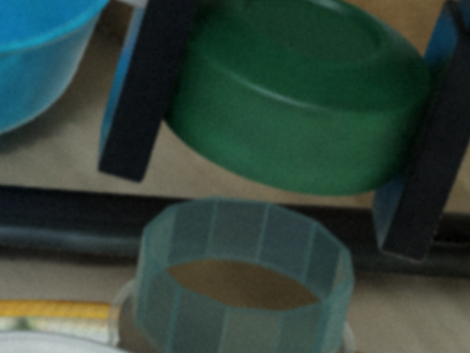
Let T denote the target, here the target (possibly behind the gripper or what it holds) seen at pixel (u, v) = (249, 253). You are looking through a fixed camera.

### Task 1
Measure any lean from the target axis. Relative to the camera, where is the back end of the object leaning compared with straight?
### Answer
Away from the camera
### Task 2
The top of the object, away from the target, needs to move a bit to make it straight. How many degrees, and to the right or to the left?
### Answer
5.8° to the left
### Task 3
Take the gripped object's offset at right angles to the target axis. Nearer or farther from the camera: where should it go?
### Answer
nearer
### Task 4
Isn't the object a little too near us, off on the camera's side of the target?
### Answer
No
